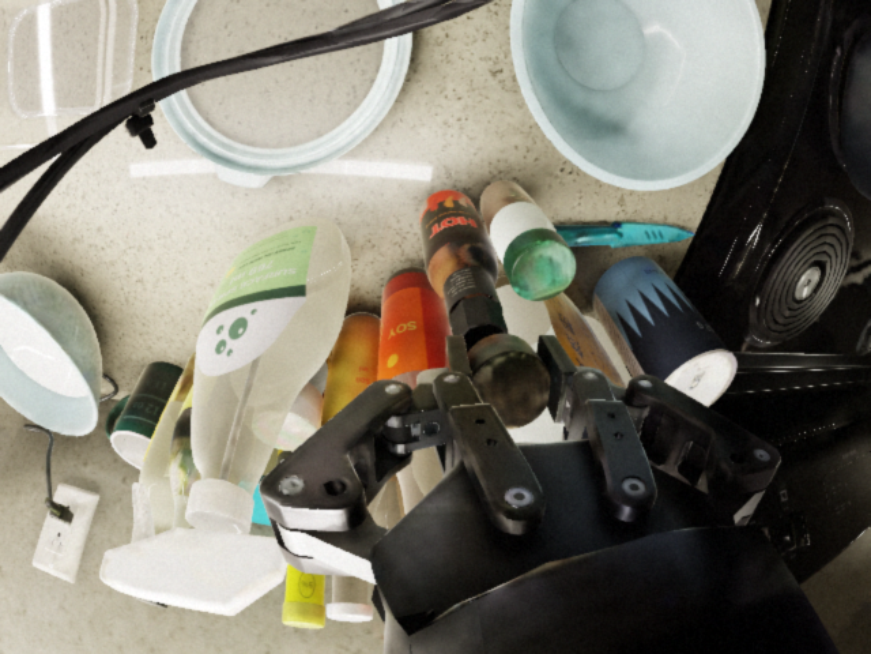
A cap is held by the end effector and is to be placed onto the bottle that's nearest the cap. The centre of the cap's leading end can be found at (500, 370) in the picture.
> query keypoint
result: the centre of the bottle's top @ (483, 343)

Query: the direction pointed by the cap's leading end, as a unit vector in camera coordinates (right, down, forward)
[-0.01, -0.26, 0.96]
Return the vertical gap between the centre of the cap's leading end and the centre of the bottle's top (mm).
25 mm
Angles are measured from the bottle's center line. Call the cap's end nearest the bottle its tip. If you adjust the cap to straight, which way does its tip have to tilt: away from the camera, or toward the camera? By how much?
Toward the camera, 25 degrees
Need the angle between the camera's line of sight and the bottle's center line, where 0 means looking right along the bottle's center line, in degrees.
44°
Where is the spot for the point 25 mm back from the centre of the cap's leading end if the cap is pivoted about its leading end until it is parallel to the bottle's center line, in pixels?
(512, 414)
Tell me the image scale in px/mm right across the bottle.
2.0
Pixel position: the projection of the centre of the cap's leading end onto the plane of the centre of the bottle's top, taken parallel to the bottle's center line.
(489, 332)
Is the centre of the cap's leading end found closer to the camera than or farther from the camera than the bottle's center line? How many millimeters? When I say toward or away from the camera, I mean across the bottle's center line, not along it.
Closer, 6 mm
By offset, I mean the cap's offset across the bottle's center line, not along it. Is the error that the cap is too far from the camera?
No
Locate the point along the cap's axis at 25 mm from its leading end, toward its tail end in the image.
(511, 393)
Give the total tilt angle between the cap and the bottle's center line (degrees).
25°
